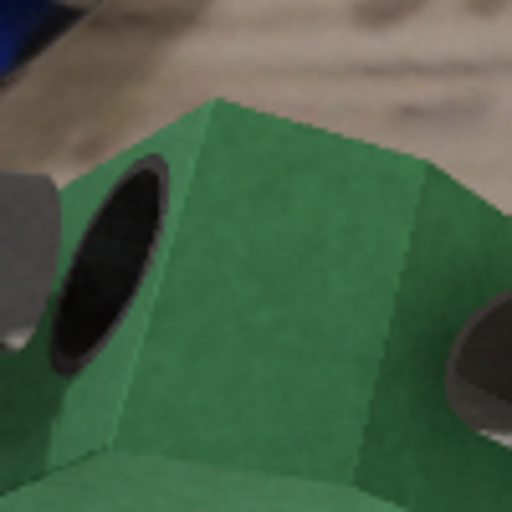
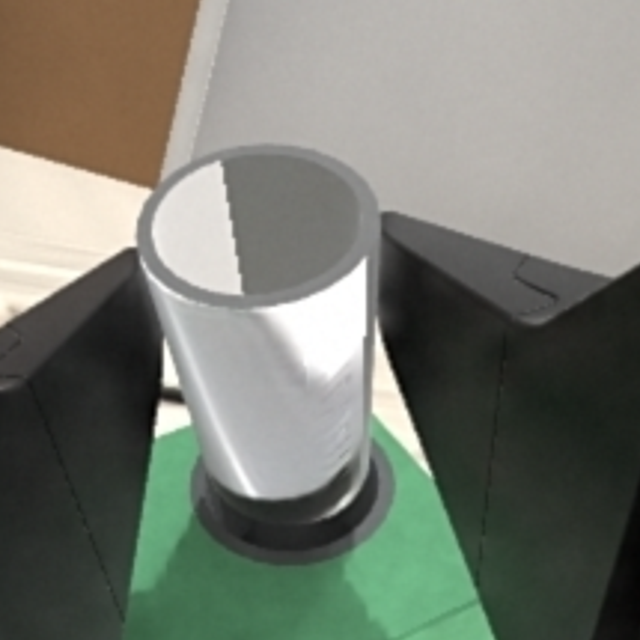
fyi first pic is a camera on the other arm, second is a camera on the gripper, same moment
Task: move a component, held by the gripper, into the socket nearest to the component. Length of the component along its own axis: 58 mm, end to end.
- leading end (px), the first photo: (30, 261)
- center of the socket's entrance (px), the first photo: (109, 262)
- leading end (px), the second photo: (285, 451)
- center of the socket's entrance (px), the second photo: (288, 478)
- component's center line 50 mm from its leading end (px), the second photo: (259, 262)
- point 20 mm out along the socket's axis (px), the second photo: (279, 410)
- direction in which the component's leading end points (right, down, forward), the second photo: [0.14, 0.59, 0.80]
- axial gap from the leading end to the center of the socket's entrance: 11.4 mm
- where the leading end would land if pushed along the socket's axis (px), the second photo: (289, 488)
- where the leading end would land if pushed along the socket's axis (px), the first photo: (102, 277)

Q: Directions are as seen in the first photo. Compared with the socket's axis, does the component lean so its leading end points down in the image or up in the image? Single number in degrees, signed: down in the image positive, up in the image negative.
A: -11

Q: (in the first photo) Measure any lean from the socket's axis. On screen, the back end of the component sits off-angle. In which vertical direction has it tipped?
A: Down

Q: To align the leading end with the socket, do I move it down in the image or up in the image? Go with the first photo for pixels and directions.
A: up

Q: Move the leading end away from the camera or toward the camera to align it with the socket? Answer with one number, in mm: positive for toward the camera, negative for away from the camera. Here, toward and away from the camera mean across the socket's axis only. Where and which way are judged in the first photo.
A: 0.1

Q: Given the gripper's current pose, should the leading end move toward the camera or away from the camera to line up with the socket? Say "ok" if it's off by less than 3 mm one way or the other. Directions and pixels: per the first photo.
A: ok

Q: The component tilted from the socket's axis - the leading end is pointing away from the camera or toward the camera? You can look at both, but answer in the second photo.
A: away

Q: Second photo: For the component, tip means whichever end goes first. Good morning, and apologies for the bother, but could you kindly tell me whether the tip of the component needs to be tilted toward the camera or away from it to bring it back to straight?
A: Toward

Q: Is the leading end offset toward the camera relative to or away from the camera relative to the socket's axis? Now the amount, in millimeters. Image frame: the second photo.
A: toward, 3.0 mm

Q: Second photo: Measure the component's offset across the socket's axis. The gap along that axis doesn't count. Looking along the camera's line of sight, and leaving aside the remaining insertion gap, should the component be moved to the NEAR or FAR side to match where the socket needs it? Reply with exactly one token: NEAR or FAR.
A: FAR
